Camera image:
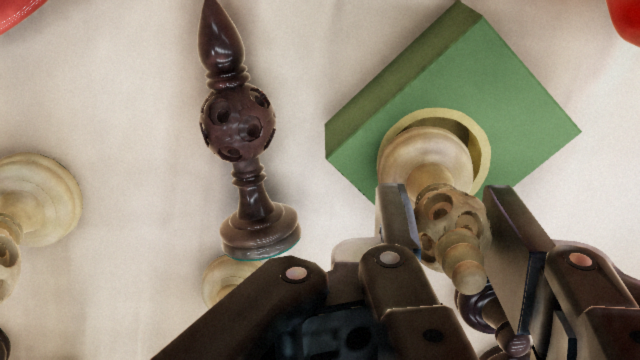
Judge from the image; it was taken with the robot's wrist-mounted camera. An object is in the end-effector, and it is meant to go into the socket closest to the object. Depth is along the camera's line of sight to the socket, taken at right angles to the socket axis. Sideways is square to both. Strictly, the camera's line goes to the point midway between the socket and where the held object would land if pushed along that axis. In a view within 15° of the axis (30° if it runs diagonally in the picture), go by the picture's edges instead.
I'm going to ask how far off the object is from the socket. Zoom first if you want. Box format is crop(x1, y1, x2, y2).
crop(310, 80, 570, 340)
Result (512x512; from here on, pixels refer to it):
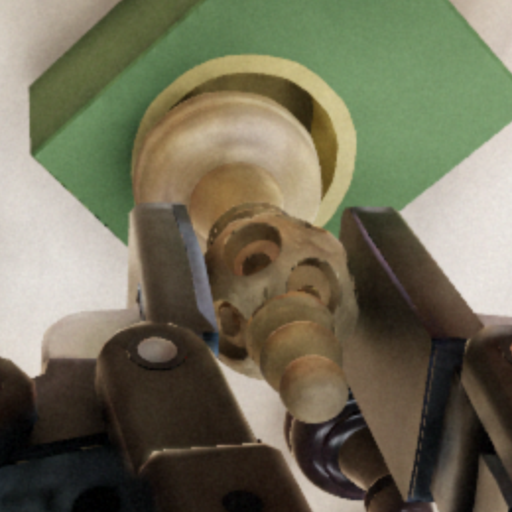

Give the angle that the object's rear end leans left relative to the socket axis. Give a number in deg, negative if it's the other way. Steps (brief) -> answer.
Leading end at (223, 174)
50 mm back along its center line: (287, 333)
If it were straight, that would be at (287, 331)
The difference has a component of 1.3 px left
At about 8.31 px/mm, that's 1.3 / 8.31 = 0.2 mm
Its rear end leans asin(0.2 / 50) = 0° that way
=> 0

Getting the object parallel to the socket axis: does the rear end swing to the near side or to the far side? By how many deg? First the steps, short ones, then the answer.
Leading end at (223, 174)
50 mm back along its center line: (287, 333)
If it were straight, that would be at (287, 331)
The difference has a component of 1.4 px to the far side
At about 7.06 px/mm, that's 1.4 / 7.06 = 0.2 mm
Its rear end leans asin(0.2 / 50) = 0° that way
=> 0°

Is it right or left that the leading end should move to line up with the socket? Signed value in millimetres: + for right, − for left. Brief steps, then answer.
Leading end at (223, 174), socket at (243, 161)
Gap along the axis ≈ 3.0 mm
Pushed straight in, it lands at (220, 167)
Its miss has a component of 23.5 px left
Scale that way ≈ 6.27 px/mm
Offset = 23.5 / 6.27 = 3.7 mm
=> 3.7

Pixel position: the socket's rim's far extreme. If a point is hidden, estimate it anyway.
(276, 238)

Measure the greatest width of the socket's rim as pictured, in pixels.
191 px

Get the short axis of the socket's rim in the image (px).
170 px

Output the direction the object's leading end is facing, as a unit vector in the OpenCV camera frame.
[0.00, -0.40, 0.91]

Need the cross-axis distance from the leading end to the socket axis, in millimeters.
3.8 mm
